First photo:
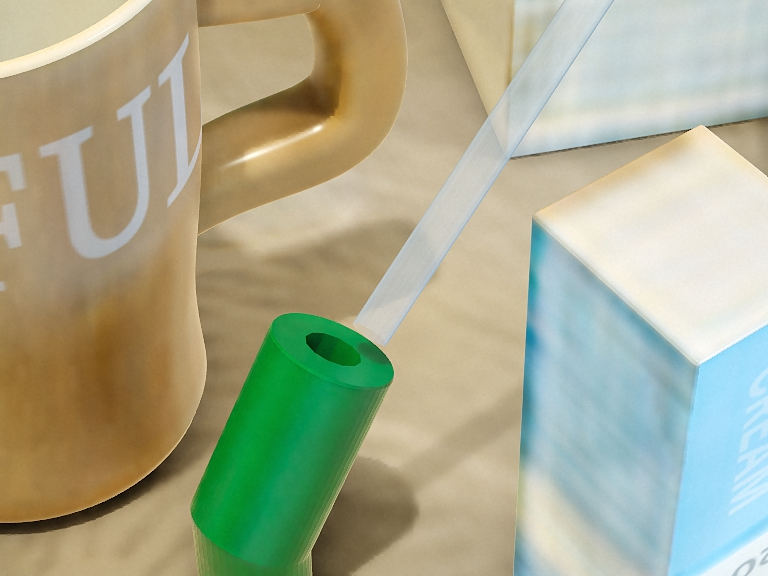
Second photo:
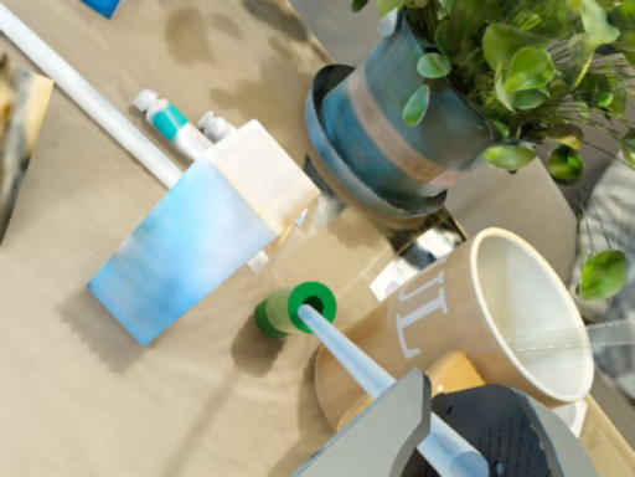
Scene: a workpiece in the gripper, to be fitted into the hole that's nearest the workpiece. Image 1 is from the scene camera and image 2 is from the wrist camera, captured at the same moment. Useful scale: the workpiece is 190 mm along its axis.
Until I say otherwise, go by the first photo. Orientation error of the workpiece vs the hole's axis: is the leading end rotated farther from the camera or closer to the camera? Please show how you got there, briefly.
If it were straight, the workpiece would be seen about 67° from end-on
It's seen about 77° from end-on
Its rear end leans 77 - 67 = 10° farther from the camera, so its leading end points closer to the camera
So: closer
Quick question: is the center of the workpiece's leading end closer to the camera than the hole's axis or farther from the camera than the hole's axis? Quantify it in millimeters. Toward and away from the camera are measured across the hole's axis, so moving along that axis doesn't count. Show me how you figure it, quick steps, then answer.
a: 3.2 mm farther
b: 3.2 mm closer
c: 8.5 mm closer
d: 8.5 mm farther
The first photo: leading end at (369, 334), hole at (333, 349)
The second photo: leading end at (305, 312), hole at (312, 307)
Let g be the gap along the axis, d the offset away from the first photo's camera, and s the offset to the right in the first photo
s ≈ 5.2 mm
In the first photo it looks 5.7 mm out along the axis: 0.91 g + 0.41 d = 5.7
In the second photo it looks 2.1 mm across the axis (down is positive): 0.98 d - 0.19 s = 2.1
Solving: g = 4.8 mm, d = 3.2 mm
So: a
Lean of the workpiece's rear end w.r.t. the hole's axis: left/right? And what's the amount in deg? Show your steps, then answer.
Leading end at (369, 334)
50 mm back along its center line: (509, 121)
If it were straight, that would be at (474, 112)
The difference has a component of 36.7 px right
At about 5.27 px/mm, that's 36.7 / 5.27 = 7.0 mm
Its rear end leans asin(7.0 / 50) = 8° that way, so its leading end points left
So: right, 8°
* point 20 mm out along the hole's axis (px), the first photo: (373, 263)
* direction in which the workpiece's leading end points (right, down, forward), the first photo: [-0.54, 0.82, 0.19]
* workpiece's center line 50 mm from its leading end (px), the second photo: (323, 330)
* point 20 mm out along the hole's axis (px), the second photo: (326, 306)
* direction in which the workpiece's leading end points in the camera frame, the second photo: [-0.17, -0.02, 0.98]
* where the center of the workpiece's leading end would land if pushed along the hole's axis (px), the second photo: (302, 312)
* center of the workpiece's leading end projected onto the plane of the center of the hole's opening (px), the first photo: (360, 354)
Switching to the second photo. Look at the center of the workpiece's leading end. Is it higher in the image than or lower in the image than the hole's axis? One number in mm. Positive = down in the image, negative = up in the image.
2.2
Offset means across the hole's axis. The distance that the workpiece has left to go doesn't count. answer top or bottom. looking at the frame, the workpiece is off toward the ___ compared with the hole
bottom
